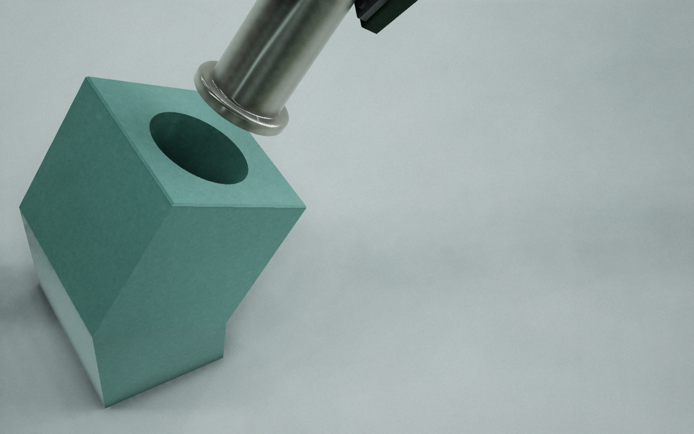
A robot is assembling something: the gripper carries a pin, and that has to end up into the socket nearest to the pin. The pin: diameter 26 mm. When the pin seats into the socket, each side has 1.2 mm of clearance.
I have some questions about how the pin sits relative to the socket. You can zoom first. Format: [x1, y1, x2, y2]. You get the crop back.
[90, 0, 380, 290]
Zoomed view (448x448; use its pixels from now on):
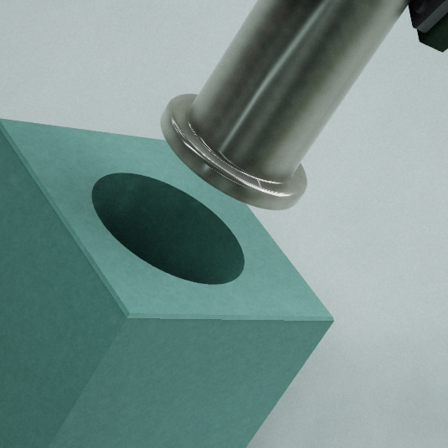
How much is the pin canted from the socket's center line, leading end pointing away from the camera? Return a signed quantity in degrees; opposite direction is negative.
-1
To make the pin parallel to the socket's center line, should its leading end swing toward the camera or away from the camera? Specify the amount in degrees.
Away, 1 degree
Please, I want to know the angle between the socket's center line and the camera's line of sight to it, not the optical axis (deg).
62 degrees
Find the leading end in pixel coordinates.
[229, 159]
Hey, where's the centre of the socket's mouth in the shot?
[169, 227]
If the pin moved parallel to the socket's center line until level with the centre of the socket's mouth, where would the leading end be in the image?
[182, 236]
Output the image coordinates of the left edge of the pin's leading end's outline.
[161, 114]
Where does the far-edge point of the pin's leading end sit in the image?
[245, 133]
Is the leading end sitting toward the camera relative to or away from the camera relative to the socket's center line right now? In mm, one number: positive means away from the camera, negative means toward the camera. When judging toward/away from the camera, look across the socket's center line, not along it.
-0.4
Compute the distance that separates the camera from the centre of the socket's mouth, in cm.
25.2 cm
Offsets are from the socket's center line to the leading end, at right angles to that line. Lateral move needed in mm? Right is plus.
-2.6 mm
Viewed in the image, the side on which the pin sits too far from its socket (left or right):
Right
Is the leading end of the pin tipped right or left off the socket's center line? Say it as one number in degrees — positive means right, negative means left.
-2
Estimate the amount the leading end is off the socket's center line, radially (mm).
2.6 mm
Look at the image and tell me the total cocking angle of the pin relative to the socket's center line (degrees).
2 degrees
